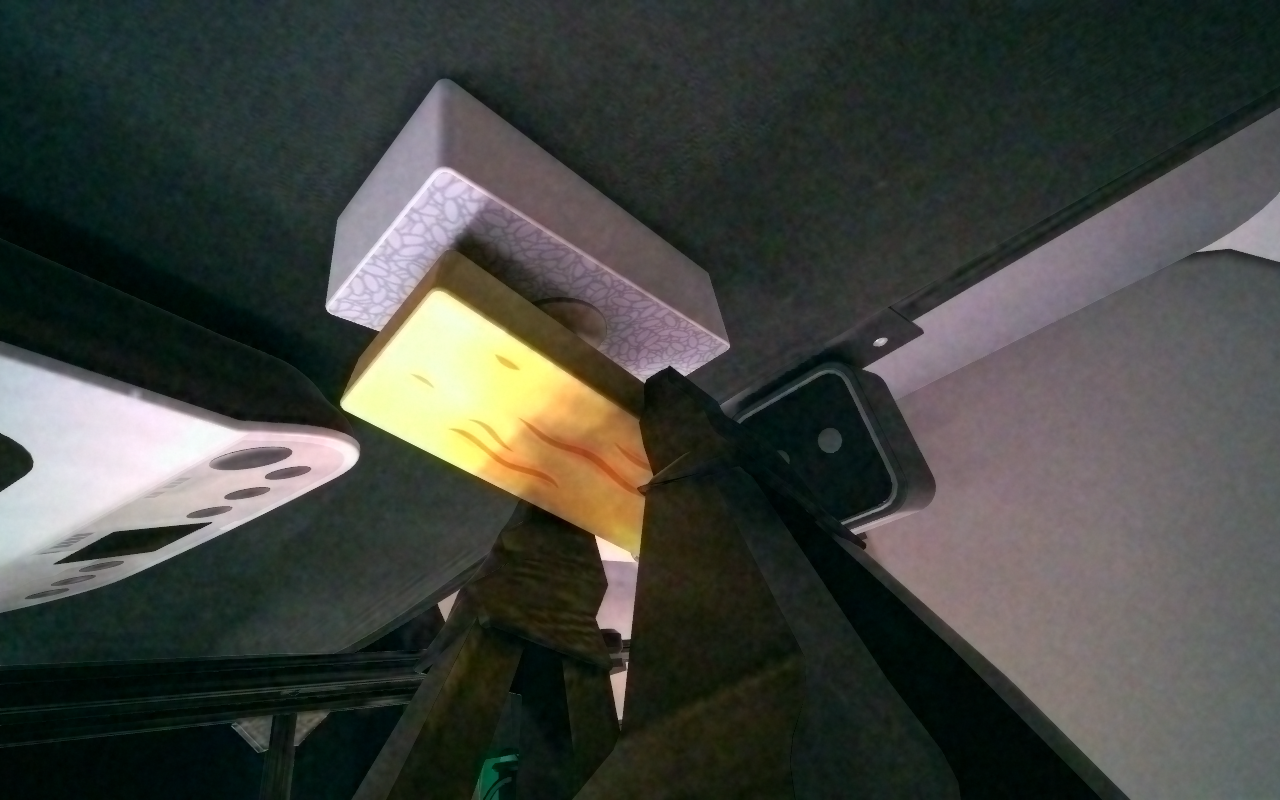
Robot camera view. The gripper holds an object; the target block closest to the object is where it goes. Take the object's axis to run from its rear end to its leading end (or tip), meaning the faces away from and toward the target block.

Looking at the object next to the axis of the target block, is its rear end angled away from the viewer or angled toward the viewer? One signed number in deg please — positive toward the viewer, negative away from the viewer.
18
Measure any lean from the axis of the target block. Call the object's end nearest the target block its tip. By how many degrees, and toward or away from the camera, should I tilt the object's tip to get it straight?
18 degrees, toward the camera.
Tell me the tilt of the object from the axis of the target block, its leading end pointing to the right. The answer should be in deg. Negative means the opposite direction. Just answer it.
5
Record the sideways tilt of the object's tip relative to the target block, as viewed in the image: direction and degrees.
Right, 5°
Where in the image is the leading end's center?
[603, 430]
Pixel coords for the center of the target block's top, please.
[557, 335]
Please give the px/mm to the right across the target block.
5.4
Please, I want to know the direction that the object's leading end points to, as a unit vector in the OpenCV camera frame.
[-0.07, -0.66, 0.75]
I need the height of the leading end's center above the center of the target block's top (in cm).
2.12
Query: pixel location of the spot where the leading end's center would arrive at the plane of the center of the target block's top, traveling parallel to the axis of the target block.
[588, 332]
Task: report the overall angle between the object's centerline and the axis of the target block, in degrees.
19
